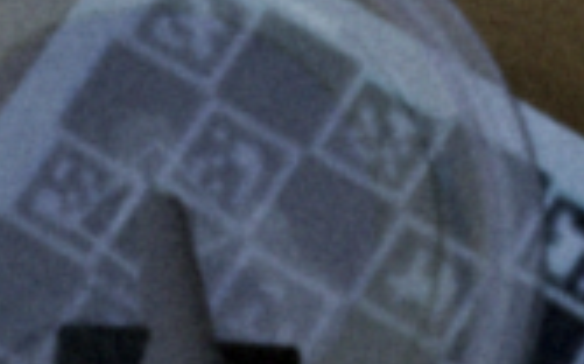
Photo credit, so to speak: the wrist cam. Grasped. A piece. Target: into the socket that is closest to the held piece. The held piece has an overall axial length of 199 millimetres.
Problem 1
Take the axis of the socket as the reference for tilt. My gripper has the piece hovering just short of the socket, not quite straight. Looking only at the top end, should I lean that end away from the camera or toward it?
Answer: Away from the camera.
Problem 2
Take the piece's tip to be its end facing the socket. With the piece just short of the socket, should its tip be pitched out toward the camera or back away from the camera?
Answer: Out toward the camera
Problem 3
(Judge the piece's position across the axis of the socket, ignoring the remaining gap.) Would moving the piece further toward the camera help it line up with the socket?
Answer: No
